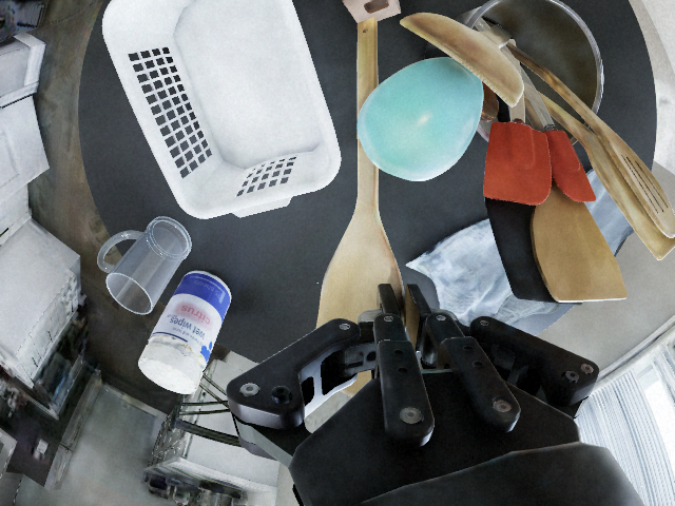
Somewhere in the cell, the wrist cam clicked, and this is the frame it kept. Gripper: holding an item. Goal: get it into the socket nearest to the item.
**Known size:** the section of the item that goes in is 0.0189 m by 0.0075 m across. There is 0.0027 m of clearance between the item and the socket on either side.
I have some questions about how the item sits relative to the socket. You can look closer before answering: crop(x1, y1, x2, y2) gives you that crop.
crop(330, 0, 440, 110)
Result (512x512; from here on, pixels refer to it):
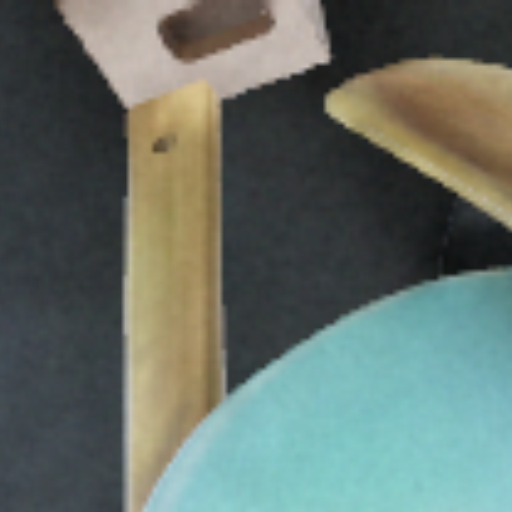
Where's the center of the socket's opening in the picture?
(216, 24)
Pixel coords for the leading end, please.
(172, 100)
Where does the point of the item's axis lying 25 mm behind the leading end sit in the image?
(173, 169)
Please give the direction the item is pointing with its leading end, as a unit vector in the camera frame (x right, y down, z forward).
[0.06, -0.98, 0.20]
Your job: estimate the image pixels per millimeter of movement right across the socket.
4.9
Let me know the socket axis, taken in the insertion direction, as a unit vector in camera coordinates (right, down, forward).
[0.07, -0.94, 0.34]
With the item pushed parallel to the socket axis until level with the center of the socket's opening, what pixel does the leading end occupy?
(172, 69)
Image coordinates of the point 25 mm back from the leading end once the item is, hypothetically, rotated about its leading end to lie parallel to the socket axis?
(172, 155)
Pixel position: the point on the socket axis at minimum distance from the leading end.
(217, 54)
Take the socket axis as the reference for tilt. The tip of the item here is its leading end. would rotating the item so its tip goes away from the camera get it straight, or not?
yes
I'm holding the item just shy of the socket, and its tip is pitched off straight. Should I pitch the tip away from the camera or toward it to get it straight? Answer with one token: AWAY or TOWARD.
AWAY
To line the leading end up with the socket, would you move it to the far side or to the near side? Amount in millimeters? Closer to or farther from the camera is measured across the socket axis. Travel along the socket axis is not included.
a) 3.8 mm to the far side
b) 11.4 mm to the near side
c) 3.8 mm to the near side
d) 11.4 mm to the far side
b
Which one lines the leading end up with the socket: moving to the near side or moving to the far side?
Near side
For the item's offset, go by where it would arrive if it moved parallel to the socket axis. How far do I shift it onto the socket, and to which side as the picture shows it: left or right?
9.3 mm to the right
